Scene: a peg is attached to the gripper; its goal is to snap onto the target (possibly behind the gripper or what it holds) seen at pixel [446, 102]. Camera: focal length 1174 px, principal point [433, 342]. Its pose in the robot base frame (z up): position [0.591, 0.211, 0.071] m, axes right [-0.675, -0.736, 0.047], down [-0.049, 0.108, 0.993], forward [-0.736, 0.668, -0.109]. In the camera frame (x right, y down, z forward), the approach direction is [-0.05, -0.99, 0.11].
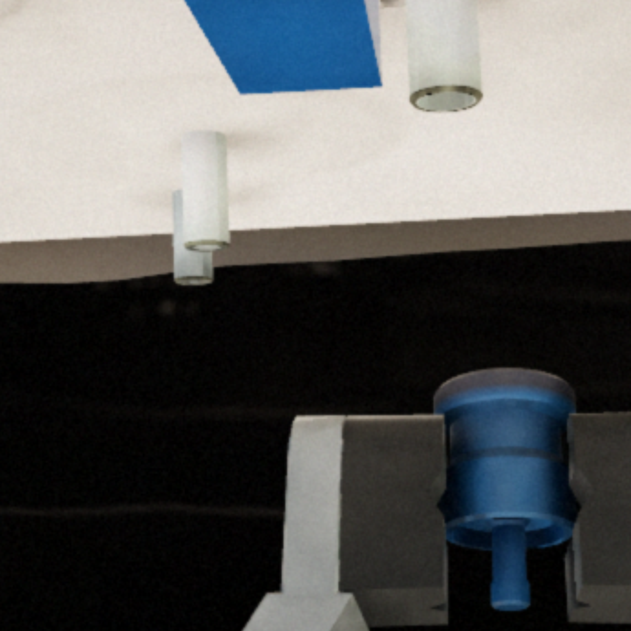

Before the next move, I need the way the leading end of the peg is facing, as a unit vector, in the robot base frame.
[-0.25, 0.18, -0.95]
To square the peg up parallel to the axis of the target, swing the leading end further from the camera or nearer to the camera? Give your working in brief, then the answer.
If it were straight, the peg would be seen about 86° from end-on
It's seen about 68° from end-on
Its tail end leans 86 - 68 = 18° nearer to the camera, so its leading end points further from the camera
Final answer: Nearer
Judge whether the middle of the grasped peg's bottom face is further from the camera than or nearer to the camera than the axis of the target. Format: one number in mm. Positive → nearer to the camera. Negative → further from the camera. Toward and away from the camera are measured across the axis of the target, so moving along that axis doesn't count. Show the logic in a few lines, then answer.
Leading end at [503, 393], target at [446, 102]
Gap along the axis ≈ 34.0 mm
Pushed straight on, it lands at [486, 74]
Its miss has a component of 25.0 px nearer to the camera
Scale that way ≈ 2.92 px/mm
Offset = 25.0 / 2.92 = 8.6 mm
Final answer: 8.6
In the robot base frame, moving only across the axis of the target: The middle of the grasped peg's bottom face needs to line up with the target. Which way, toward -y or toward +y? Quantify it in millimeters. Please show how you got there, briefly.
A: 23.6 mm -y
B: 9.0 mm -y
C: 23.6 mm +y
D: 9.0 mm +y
Move to the right ≈ -4.6 mm, along [-0.64, -0.77, 0.00]
Move further from the camera ≈ 8.5 mm, along [-0.77, 0.64, 0.00]
y: -4.6 × -0.77 + 8.5 × 0.64 = 9.0 mm
Final answer: D
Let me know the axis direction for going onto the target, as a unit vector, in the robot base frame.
[0.00, 0.00, -1.00]
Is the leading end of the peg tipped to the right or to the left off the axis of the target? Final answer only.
Right
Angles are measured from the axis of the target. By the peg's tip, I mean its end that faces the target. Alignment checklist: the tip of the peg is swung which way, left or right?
right
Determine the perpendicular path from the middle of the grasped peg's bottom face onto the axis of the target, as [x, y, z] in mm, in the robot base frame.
[-3.6, 9.0, 0.0]
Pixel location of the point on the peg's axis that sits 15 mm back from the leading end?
[508, 535]
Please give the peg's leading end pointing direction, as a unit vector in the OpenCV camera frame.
[0.00, -0.91, 0.41]
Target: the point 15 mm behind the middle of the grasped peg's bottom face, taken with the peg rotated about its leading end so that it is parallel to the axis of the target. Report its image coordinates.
[511, 540]
